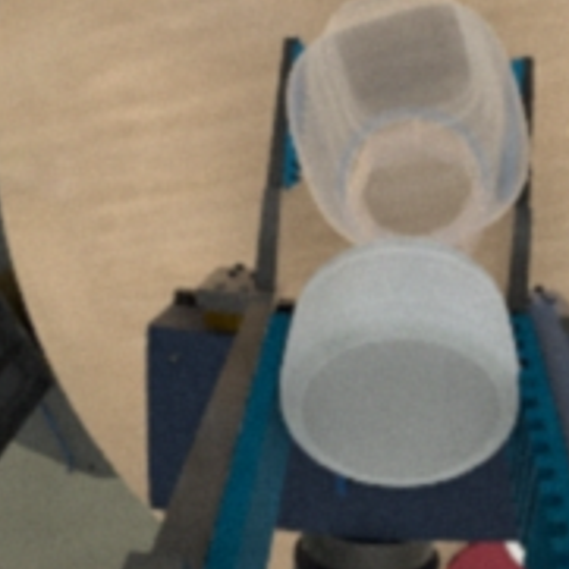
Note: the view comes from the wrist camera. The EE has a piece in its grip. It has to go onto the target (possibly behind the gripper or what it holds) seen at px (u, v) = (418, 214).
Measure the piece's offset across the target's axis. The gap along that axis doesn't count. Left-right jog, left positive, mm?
-3.7 mm
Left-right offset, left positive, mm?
3.7 mm
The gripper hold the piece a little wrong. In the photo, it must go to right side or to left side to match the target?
Right side
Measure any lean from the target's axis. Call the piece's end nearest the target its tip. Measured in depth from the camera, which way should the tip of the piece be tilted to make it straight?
Away from the camera
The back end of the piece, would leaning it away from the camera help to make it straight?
No
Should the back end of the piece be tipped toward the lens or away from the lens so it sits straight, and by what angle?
Toward the lens, 6°
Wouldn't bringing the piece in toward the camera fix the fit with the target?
Yes
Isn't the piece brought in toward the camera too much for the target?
No
